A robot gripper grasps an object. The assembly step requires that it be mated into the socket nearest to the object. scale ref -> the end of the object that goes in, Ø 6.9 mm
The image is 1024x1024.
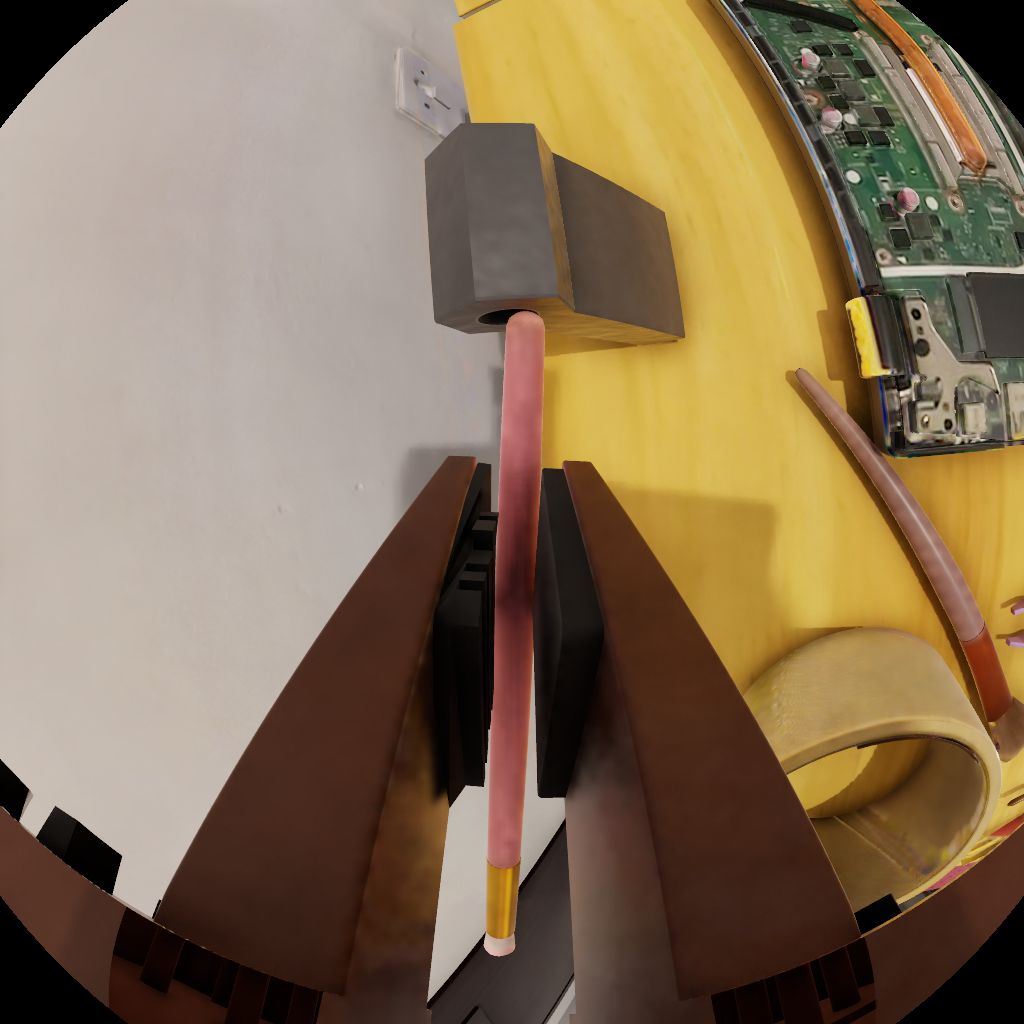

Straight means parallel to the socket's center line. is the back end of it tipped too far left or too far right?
left
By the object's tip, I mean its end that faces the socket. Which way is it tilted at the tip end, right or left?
right
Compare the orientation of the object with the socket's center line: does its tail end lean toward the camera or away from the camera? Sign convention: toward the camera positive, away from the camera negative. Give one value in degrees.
+9
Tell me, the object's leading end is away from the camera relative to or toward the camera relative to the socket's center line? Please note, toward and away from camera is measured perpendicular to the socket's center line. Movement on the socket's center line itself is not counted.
toward
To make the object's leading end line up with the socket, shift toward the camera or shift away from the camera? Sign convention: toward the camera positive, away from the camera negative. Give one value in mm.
-6.2
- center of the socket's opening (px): [507, 317]
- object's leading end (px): [526, 314]
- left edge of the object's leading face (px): [508, 313]
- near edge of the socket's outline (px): [506, 309]
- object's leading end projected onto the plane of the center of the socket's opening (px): [525, 306]
